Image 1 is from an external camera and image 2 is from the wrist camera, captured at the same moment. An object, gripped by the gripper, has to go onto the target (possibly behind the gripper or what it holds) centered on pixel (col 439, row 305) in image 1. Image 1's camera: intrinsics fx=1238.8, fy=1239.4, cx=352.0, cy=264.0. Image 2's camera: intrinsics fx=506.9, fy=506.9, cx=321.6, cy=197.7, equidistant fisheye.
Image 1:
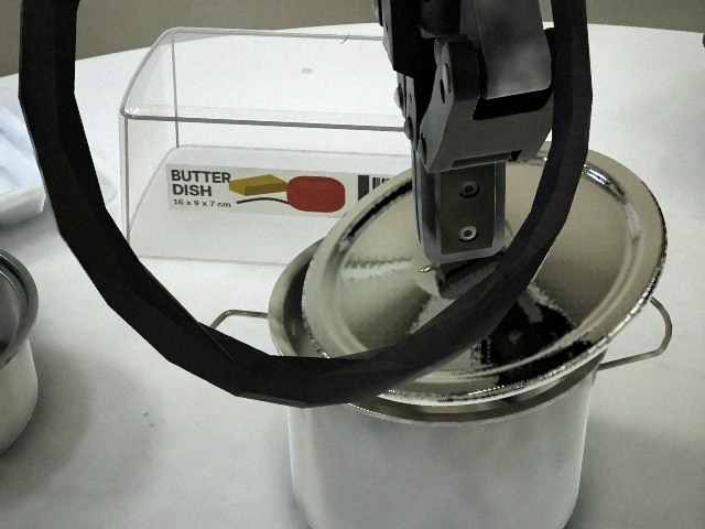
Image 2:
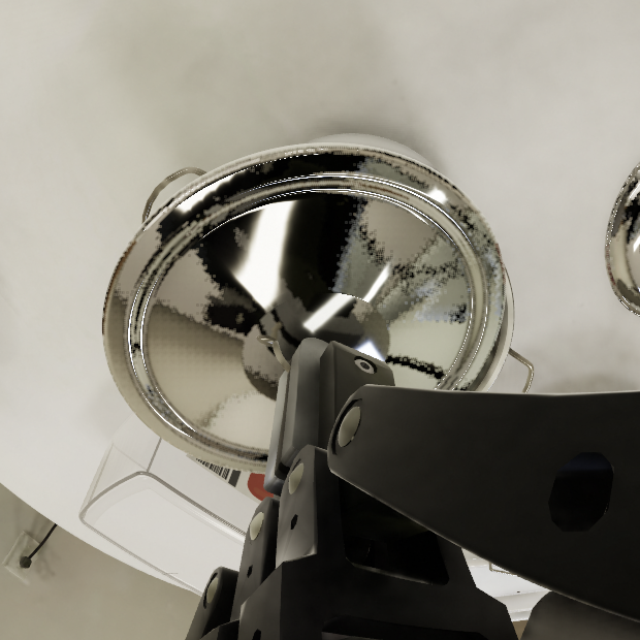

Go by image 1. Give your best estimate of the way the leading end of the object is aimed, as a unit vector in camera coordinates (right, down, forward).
[0.30, 0.72, 0.63]
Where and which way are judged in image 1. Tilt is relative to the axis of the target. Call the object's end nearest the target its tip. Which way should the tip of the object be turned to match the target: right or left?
Left
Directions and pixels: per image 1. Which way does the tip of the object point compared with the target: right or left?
Right
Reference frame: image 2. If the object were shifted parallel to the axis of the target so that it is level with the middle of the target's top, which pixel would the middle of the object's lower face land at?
(321, 309)
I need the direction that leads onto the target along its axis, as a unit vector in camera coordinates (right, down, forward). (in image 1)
[0.02, 0.81, 0.58]
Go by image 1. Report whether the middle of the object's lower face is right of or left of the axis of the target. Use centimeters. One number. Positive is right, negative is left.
1.04
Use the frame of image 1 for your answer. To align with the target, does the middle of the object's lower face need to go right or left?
Left
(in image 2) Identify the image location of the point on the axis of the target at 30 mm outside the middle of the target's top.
(335, 408)
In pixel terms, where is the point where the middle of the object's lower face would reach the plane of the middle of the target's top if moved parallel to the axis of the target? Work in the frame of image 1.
(475, 312)
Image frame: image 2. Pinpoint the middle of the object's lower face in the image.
(314, 344)
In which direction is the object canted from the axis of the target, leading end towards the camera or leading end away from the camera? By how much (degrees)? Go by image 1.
7° away
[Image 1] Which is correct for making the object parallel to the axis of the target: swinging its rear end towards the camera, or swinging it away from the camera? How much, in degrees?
7° away
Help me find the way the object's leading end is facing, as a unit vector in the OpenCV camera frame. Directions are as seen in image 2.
[-0.19, -0.39, 0.90]
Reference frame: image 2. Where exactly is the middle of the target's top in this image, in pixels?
(342, 337)
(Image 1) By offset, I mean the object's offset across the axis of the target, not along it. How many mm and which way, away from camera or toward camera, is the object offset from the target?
2.9 mm toward the camera.
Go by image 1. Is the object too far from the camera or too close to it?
Too close to the camera, by 2.9 mm.
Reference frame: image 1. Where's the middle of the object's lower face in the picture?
(478, 263)
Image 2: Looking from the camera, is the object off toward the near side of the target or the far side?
Near side
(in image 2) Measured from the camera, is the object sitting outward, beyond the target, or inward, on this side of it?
Inward
